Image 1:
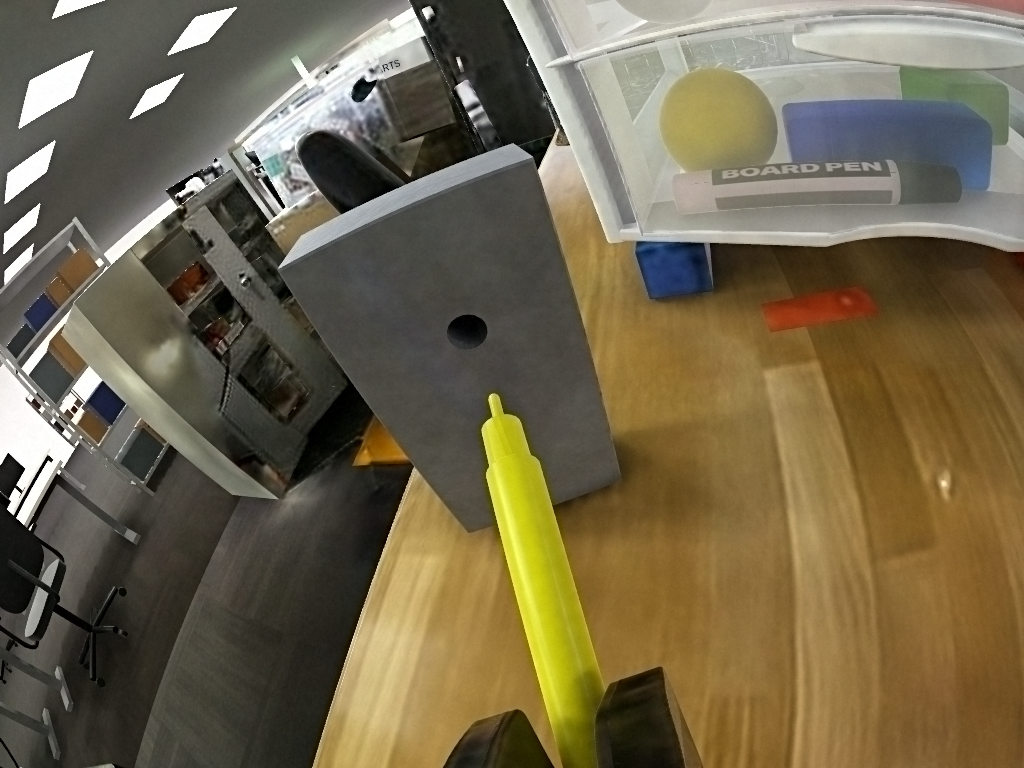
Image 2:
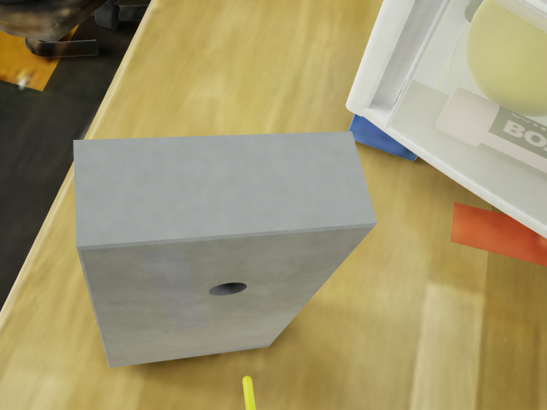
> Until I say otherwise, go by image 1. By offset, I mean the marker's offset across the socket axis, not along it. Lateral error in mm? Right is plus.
3 mm
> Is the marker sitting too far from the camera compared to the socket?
Yes
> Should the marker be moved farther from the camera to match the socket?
No
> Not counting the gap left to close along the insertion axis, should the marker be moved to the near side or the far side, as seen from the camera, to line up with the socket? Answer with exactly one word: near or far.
near
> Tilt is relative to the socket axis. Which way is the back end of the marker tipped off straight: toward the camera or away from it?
The back end is tipped away from the camera.
